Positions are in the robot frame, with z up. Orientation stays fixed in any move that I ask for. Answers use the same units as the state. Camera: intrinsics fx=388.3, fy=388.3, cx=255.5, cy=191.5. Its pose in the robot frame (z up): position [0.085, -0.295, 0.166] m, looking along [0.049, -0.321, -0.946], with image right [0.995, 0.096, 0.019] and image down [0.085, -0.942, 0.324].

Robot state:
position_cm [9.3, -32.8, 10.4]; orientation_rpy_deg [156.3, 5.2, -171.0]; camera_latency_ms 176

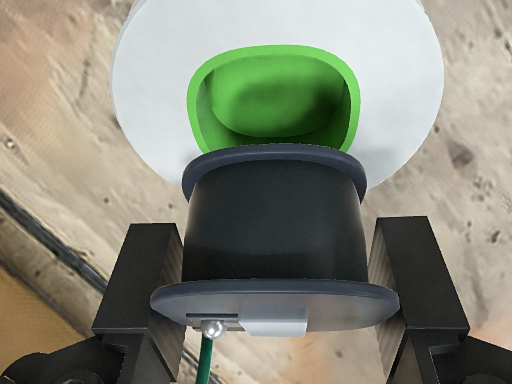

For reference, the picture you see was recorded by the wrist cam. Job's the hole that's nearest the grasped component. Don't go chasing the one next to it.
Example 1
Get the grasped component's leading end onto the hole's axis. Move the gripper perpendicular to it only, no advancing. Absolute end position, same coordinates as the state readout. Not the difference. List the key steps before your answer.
Now at [9.3, -32.8, 10.4]
Move by [0.0, -0.2, -0.1]
x: 9.3 + 0.0 = 9.3
y: -32.8 - 0.2 = -33.0
z: 10.4 - 0.1 = 10.3
=> [9.3, -33.0, 10.3]
